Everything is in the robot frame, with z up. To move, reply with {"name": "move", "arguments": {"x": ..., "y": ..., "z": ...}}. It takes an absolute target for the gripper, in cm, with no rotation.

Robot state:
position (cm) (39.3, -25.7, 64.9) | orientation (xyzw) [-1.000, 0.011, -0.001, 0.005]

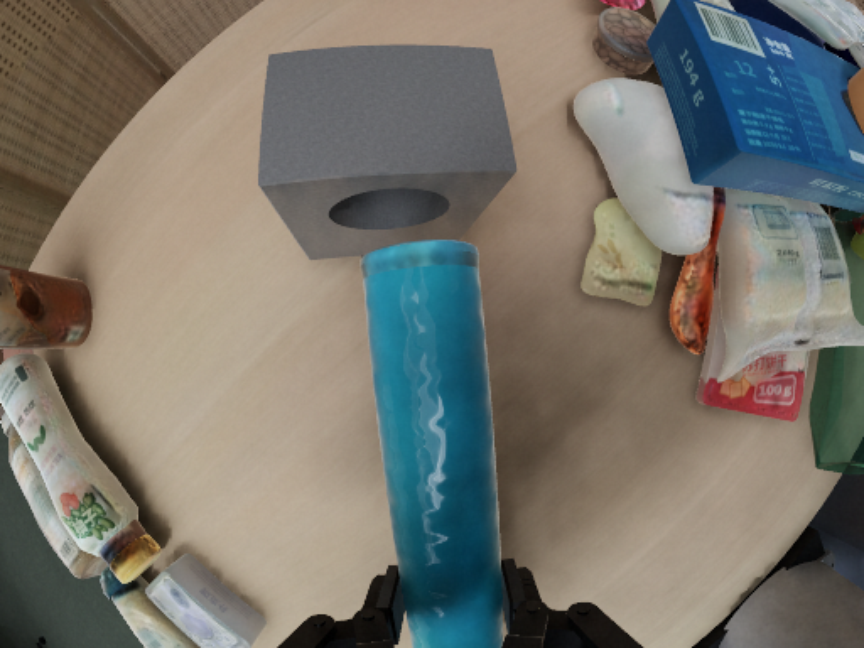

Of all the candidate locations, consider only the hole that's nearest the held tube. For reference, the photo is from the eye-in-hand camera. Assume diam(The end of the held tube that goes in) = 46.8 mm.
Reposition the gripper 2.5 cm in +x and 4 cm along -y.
{"name": "move", "arguments": {"x": 41.8, "y": -29.7, "z": 64.9}}
